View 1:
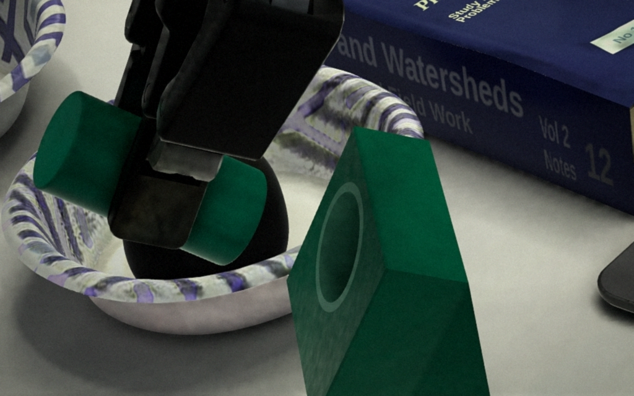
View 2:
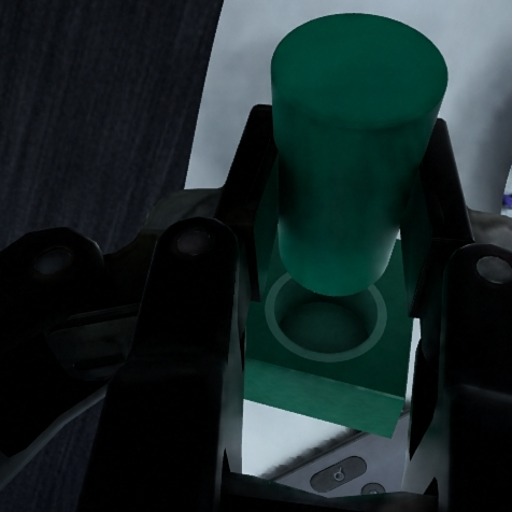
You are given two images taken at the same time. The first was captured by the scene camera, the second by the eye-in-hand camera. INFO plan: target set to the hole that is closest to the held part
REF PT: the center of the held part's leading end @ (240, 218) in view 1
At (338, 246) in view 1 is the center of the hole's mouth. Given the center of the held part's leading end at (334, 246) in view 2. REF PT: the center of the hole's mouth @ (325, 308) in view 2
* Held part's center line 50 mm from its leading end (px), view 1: (82, 150)
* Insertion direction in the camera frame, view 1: [0.94, 0.17, 0.31]
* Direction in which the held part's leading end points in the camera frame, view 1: [0.84, 0.37, 0.40]
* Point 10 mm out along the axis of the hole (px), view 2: (328, 287)
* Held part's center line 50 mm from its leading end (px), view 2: (354, 99)
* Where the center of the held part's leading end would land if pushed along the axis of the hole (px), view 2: (326, 317)
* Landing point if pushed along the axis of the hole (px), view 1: (342, 236)

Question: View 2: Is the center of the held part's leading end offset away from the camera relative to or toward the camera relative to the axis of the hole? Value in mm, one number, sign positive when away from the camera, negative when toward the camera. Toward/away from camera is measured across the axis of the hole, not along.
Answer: -3.5

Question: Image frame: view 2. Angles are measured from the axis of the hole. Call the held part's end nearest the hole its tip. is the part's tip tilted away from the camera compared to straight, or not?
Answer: yes

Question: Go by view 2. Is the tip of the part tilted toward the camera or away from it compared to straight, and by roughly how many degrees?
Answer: Away from the camera, 13.8°

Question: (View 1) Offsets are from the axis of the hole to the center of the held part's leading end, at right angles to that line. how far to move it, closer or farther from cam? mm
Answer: farther, 1.5 mm

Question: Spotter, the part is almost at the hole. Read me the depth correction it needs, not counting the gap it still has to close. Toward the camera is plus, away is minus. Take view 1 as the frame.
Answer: -1.5 mm

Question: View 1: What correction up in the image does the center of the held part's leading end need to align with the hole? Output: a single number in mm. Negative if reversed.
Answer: -3.2
